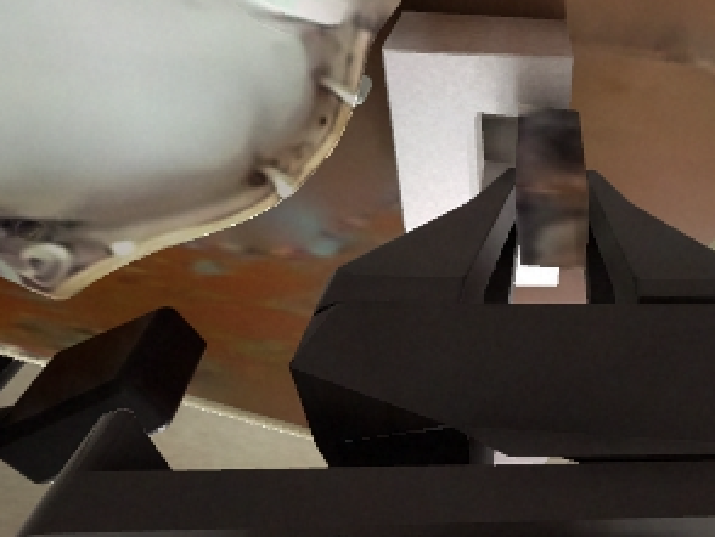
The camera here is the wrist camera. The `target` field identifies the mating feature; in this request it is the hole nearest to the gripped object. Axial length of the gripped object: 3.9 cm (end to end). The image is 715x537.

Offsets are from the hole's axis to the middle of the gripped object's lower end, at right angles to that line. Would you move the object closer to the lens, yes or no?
No

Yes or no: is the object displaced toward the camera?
Yes

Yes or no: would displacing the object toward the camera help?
No

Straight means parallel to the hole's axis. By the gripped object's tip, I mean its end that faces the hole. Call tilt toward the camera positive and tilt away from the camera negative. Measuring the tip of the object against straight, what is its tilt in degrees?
-2°

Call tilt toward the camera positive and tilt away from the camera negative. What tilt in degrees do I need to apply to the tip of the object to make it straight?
+2°

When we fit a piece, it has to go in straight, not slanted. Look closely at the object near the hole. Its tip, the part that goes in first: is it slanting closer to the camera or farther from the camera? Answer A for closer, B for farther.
B

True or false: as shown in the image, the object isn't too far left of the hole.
True
